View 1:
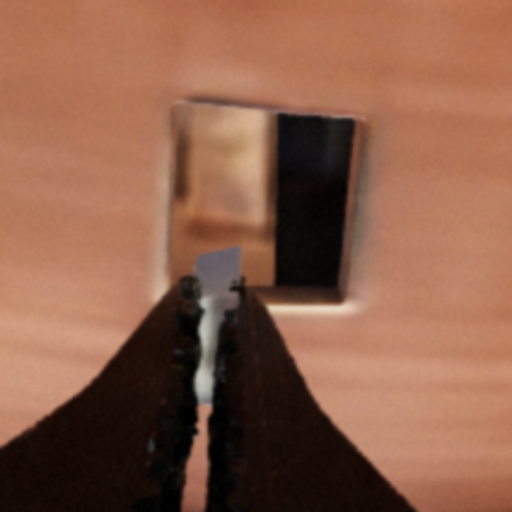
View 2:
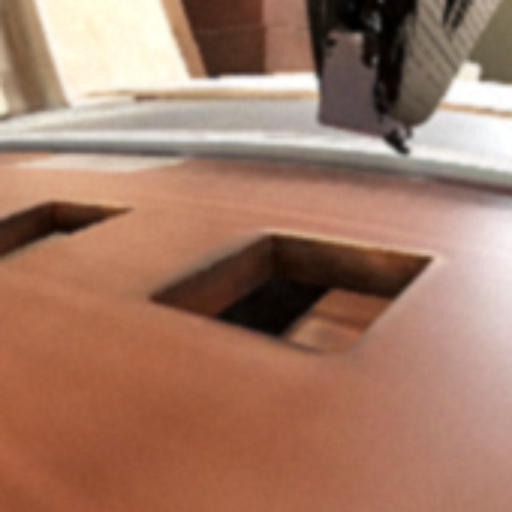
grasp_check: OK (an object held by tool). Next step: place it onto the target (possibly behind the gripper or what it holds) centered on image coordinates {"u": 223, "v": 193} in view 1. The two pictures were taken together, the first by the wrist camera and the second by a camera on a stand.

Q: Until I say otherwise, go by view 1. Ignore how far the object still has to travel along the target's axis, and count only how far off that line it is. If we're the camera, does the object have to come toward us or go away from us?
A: toward us
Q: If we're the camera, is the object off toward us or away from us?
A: away from us
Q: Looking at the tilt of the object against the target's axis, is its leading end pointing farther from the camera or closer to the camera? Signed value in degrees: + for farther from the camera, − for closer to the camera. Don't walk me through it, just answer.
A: -11.7
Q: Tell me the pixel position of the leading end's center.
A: (214, 298)
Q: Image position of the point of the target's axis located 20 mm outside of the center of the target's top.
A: (220, 227)
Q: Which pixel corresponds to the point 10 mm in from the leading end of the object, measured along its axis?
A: (210, 341)
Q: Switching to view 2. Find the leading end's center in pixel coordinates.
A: (367, 133)
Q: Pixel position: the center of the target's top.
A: (337, 343)
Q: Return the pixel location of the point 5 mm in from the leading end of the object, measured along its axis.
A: (371, 99)
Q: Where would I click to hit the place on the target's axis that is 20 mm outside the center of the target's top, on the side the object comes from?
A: (340, 212)
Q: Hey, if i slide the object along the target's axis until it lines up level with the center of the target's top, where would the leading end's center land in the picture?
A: (360, 322)
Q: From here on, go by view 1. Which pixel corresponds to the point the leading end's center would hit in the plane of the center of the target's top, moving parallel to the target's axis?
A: (220, 234)
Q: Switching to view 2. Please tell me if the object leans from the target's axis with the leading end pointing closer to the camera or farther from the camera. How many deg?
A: closer, 10.4°
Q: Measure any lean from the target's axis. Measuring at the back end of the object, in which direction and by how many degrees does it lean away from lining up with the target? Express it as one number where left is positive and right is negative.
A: -5.4°
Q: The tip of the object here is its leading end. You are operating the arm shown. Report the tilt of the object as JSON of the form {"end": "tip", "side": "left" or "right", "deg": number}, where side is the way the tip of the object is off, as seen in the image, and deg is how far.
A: {"end": "tip", "side": "left", "deg": 5.4}
